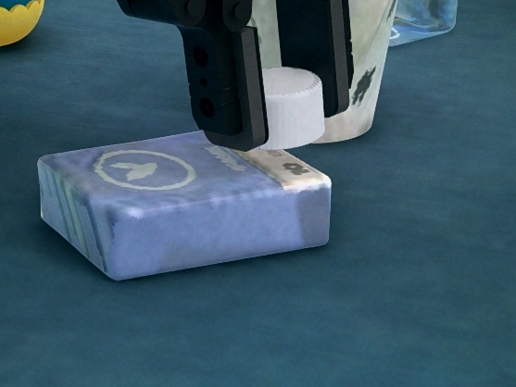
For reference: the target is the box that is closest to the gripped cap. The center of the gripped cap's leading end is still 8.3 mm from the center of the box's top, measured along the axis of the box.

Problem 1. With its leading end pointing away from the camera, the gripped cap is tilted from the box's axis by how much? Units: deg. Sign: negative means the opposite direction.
+1
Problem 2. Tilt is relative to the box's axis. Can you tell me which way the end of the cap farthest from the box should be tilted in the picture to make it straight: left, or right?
Right
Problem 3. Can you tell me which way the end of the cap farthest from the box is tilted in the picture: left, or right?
Left
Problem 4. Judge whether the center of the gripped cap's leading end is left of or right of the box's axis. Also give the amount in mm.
28.1 mm right
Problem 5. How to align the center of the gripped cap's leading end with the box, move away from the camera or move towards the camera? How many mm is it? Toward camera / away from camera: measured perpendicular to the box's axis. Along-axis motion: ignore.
10.3 mm towards
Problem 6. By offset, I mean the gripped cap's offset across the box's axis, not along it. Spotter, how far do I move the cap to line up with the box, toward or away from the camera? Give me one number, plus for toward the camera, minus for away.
+10.3 mm
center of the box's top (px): (182, 165)
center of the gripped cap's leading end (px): (276, 132)
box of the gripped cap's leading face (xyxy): [228, 115, 324, 150]
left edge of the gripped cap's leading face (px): (227, 135)
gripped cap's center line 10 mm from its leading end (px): (274, 102)
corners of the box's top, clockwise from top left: (34, 154), (245, 122), (332, 175), (112, 213)
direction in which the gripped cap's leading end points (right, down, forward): [0.06, 0.92, 0.38]
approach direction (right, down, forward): [-0.05, 0.93, 0.37]
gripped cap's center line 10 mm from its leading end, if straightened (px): (278, 102)
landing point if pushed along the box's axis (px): (274, 158)
